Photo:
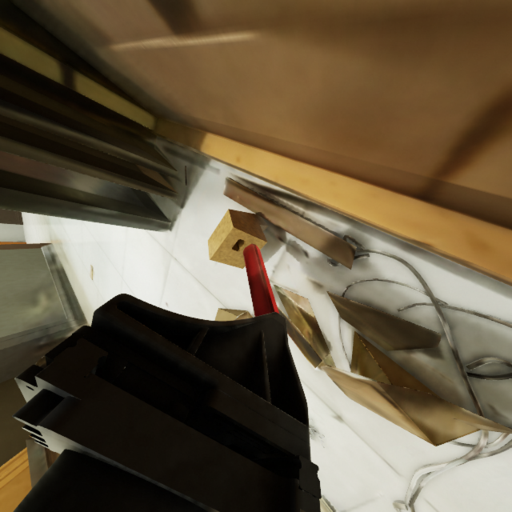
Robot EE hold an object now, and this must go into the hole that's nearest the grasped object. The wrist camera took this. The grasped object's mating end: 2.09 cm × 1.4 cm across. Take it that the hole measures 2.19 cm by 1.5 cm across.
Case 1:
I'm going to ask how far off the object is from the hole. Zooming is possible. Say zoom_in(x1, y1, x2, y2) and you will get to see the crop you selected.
zoom_in(200, 210, 310, 320)
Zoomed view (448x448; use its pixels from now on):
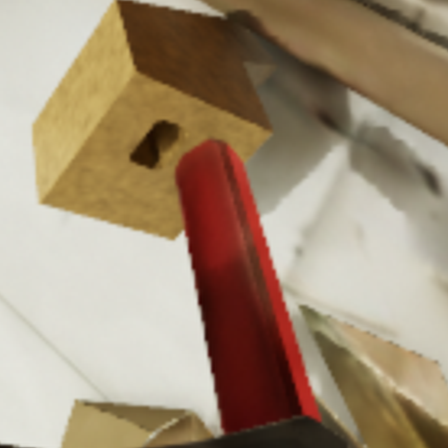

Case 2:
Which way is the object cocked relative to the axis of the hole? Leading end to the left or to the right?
Right

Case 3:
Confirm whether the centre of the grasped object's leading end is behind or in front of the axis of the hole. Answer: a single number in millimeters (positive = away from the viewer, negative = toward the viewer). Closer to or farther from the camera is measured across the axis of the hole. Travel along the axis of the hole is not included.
-5.2

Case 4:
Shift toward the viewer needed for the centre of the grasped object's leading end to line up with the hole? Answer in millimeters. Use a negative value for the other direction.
-5.2

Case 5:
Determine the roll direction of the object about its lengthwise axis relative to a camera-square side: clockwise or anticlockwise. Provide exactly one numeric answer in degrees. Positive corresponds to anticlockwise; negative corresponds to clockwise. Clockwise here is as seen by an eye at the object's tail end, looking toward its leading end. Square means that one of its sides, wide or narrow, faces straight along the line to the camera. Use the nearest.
24

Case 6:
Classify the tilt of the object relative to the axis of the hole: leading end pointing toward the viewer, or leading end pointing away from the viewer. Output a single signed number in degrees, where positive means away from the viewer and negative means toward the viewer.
4

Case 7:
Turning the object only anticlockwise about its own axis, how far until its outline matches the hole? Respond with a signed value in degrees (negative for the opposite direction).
20

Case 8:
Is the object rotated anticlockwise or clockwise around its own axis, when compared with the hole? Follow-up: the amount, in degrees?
20° clockwise

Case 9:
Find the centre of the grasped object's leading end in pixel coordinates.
(205, 155)

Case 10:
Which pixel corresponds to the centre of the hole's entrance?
(159, 146)

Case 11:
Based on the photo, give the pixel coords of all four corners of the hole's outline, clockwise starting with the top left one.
(159, 117), (194, 131), (160, 172), (125, 160)

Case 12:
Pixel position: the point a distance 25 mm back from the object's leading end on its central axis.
(217, 208)

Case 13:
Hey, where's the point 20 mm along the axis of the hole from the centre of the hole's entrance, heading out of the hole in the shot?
(170, 185)

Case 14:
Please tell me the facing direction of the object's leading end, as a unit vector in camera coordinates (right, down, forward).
[-0.17, -0.69, 0.70]

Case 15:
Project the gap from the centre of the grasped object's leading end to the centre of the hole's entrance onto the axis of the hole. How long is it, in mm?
16.1 mm

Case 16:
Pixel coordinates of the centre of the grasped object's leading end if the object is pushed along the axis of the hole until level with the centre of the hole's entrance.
(195, 124)
